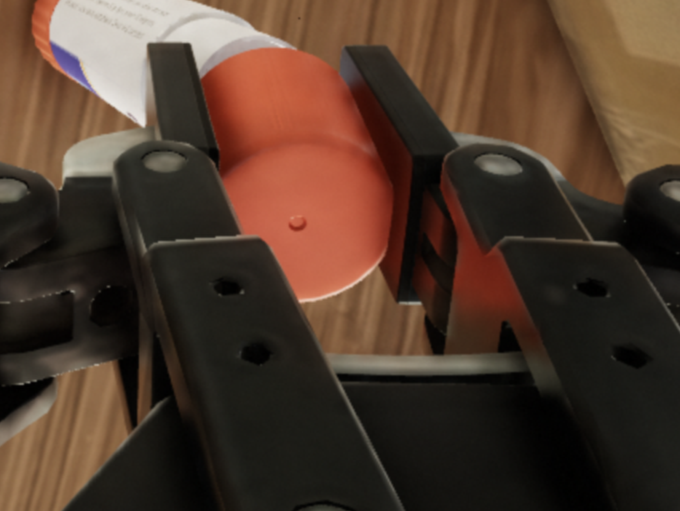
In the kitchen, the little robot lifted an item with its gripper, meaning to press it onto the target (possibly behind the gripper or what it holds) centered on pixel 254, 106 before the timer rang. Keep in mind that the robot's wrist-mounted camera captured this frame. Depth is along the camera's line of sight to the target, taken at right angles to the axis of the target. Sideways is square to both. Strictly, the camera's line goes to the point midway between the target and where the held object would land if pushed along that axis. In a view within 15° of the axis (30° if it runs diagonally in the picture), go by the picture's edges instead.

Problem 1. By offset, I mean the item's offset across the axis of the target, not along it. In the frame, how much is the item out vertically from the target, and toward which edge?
1.6 mm, toward the bottom edge
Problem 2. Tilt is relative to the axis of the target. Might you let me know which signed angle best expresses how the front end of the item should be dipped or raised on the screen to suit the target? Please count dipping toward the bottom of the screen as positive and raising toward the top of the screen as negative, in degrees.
+22°
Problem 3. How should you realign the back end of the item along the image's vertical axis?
Tilt it up
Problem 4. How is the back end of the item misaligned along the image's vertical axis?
Tilted down
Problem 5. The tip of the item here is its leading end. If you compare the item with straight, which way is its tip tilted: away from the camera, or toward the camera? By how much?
Away from the camera, 8 degrees
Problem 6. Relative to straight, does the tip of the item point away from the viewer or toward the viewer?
away
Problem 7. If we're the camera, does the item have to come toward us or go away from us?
away from us
